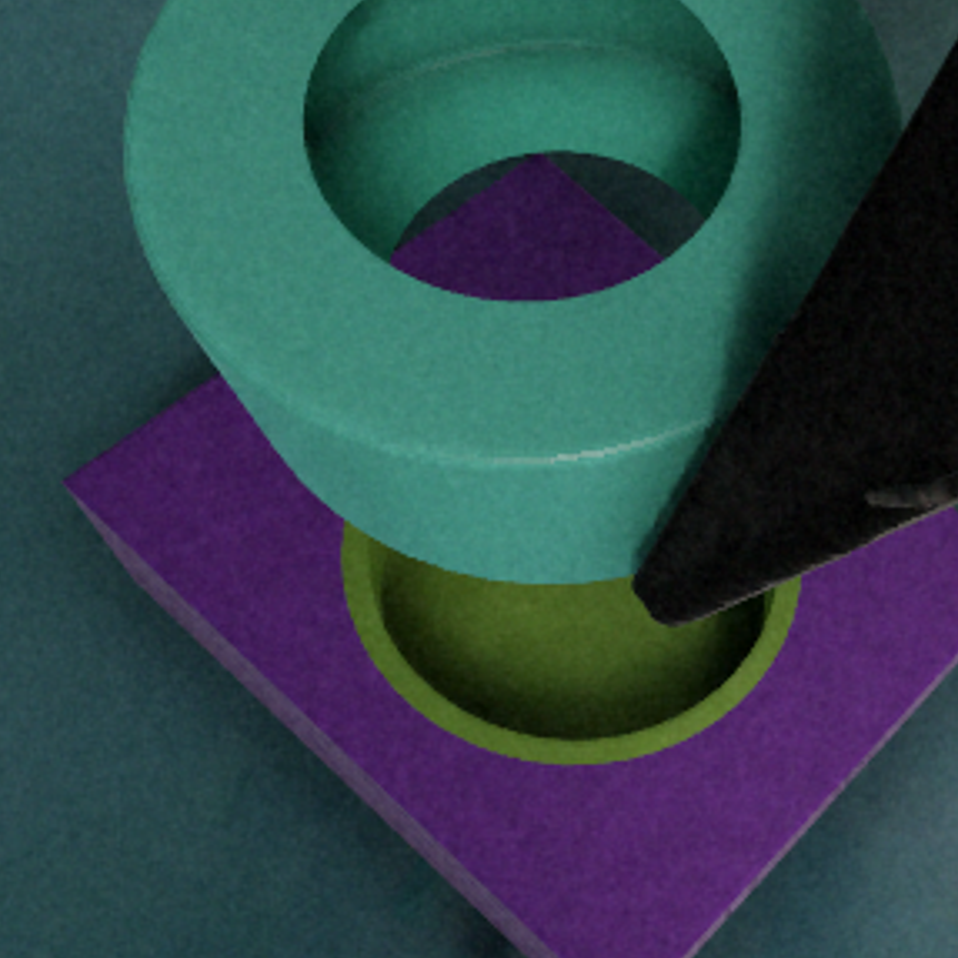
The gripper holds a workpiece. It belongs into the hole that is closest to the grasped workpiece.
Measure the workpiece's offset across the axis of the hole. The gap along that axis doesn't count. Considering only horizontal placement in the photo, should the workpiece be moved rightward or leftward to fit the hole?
It should be moved rightward.
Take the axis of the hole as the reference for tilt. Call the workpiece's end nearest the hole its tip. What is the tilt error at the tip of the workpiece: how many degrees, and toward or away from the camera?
4° away from the camera
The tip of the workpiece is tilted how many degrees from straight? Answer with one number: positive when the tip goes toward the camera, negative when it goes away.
-4°
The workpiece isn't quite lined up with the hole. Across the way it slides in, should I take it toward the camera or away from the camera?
away
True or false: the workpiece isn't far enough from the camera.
True
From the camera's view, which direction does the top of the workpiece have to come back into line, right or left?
Right
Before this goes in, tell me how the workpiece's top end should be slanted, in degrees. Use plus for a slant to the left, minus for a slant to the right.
-6°
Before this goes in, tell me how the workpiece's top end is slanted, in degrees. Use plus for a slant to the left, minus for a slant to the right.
+6°
